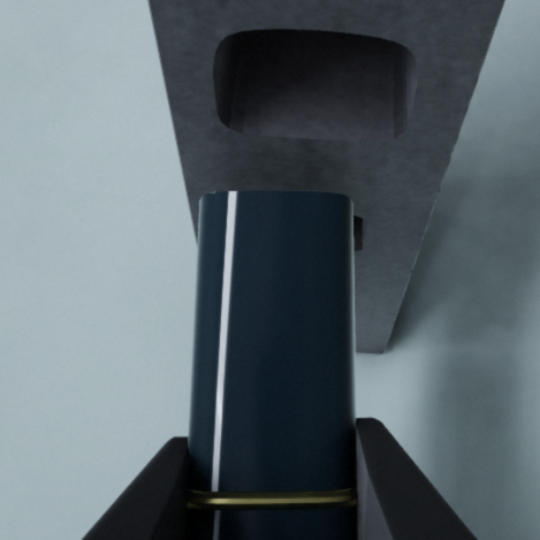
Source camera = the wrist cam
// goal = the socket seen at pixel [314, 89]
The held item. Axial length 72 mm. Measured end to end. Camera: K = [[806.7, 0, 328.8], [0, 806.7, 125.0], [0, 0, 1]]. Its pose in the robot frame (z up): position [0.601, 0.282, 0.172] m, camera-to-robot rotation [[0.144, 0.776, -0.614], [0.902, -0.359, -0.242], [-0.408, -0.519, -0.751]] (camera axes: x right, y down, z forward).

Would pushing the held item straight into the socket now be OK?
No. Swing the held item's rear end 4° to the left and 14° nearer to the camera, pivoting on its leading end. Shift the held item 4 mm to the right and 20 mm nearer to the camera. Then slide it straight in.
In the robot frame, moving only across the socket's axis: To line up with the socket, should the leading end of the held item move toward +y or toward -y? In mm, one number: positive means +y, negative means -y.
12
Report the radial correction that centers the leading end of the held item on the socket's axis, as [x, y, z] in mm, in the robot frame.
[2.5, 12.4, 15.4]
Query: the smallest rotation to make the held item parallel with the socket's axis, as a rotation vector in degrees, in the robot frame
[-3, -14, 4]
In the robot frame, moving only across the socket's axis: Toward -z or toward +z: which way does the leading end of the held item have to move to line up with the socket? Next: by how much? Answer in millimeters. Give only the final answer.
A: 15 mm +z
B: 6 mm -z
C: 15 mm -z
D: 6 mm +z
A
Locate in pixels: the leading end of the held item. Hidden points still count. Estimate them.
[276, 204]
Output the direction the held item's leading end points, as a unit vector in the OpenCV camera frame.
[0.00, -0.95, 0.33]
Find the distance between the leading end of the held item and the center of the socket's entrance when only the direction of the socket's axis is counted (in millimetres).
6
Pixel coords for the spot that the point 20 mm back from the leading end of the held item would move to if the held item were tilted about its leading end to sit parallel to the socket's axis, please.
[264, 344]
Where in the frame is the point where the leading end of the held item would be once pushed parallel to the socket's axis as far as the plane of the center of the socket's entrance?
[280, 167]
